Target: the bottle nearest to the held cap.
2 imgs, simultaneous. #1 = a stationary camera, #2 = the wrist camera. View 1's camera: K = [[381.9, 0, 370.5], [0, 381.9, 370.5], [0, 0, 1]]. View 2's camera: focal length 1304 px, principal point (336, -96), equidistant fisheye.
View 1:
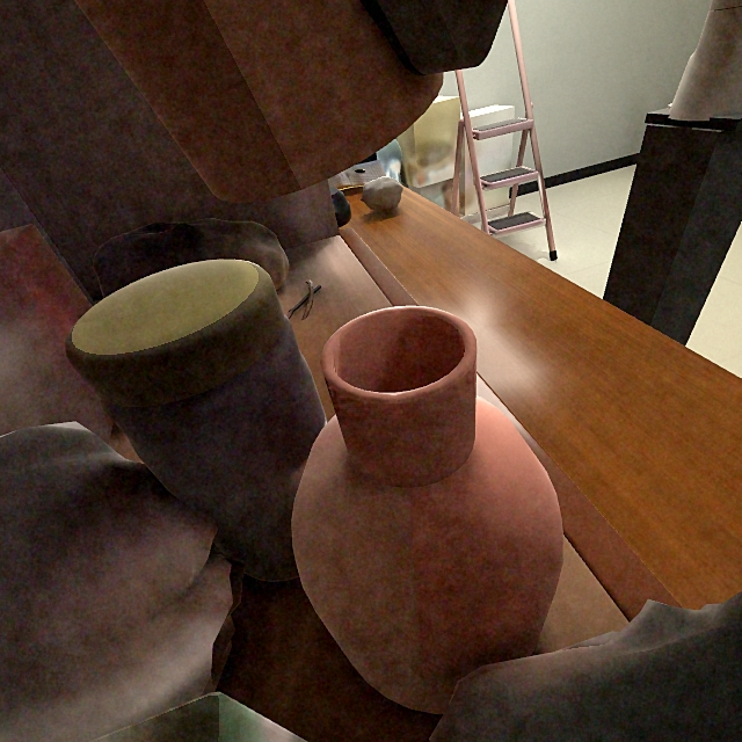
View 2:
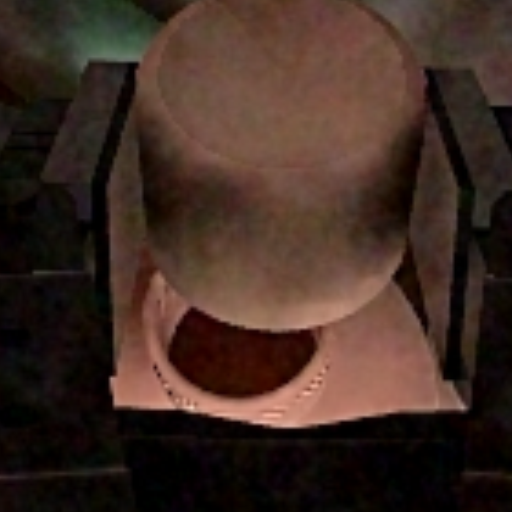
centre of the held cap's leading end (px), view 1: (318, 124)
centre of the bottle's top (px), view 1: (396, 346)
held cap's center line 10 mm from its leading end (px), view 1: (279, 32)
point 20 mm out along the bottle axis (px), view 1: (381, 245)
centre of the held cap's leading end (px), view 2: (276, 219)
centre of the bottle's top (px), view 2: (239, 316)
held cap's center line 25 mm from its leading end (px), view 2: (281, 88)
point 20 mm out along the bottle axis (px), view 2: (235, 279)
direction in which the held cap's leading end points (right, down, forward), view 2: [-0.06, 0.77, 0.64]
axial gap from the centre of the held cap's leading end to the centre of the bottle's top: 37.3 mm
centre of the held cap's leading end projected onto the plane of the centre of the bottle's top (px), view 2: (275, 299)
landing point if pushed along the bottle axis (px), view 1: (365, 347)

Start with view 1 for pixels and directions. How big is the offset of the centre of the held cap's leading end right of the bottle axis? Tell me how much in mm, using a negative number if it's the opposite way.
-6.0

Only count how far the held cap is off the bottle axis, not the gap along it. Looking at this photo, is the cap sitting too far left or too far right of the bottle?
It's sitting too far left.

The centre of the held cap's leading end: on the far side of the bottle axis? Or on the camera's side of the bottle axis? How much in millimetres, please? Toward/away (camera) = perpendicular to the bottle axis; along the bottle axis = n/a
far side, 1.7 mm

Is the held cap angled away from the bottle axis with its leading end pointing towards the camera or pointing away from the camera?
away

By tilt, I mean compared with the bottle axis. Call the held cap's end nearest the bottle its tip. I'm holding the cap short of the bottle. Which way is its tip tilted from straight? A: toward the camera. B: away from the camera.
B

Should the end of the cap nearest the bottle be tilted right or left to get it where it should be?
left

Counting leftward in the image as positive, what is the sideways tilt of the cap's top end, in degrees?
12°

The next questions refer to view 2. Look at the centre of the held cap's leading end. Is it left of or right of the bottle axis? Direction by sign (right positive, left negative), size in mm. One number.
5.6

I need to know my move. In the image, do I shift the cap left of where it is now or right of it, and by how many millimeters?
Left of it, 5.6 mm

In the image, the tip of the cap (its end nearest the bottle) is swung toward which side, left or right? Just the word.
left

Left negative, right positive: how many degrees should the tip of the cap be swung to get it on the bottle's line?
2°
